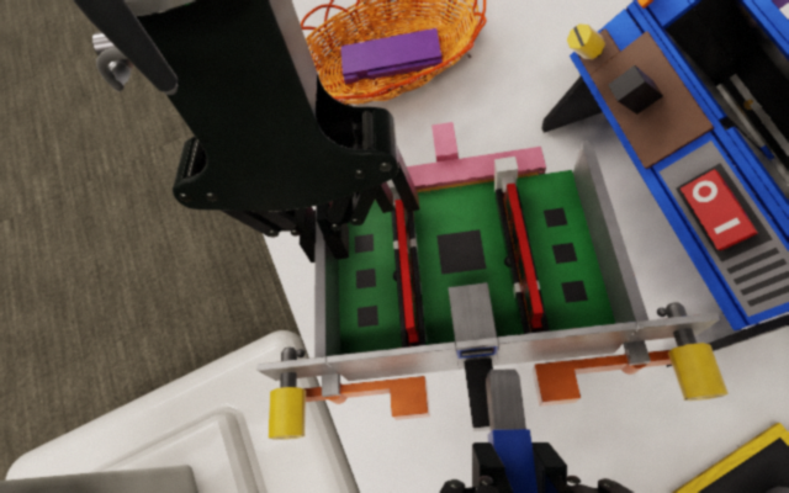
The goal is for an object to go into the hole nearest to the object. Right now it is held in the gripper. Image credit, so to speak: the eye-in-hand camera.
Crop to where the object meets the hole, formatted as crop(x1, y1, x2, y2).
crop(410, 280, 620, 490)
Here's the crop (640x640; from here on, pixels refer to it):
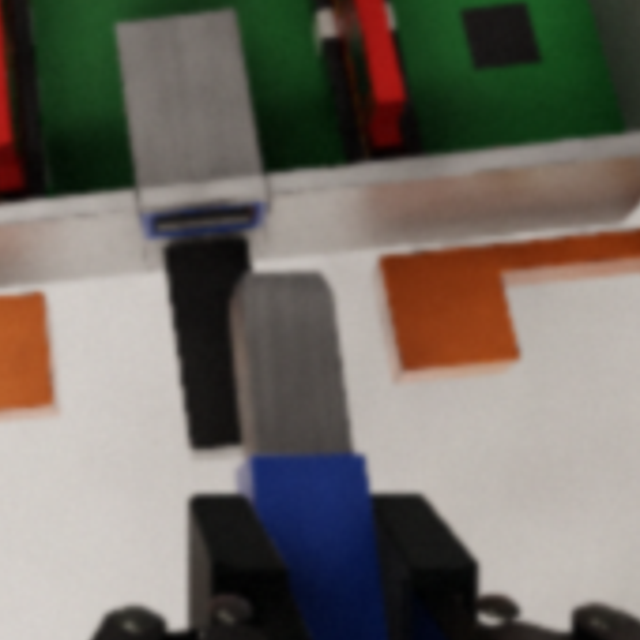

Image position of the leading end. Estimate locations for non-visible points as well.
x=277, y=277

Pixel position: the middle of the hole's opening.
x=204, y=221

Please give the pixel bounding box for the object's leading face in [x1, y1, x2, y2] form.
[231, 269, 326, 285]

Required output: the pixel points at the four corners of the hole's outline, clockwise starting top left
x=155, y=216, x=254, y=206, x=252, y=225, x=157, y=235

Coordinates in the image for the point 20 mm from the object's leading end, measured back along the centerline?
x=295, y=436

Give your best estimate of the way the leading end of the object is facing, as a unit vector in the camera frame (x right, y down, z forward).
[-0.01, -0.88, 0.48]

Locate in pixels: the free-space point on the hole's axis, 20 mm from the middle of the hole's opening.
x=226, y=371

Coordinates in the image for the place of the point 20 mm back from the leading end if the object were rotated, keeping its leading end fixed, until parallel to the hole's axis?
x=303, y=436

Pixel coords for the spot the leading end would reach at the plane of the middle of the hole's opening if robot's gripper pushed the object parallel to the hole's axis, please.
x=266, y=210

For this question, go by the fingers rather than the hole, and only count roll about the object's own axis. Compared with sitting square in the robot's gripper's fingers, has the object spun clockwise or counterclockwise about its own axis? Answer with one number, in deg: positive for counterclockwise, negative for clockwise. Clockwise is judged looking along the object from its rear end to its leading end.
0

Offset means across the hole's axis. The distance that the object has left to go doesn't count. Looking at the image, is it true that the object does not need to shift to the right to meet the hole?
Yes

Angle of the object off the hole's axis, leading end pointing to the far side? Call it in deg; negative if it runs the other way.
+2

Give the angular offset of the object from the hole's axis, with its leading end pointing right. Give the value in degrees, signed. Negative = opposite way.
+3

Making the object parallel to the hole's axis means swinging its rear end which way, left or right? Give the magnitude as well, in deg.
3° right
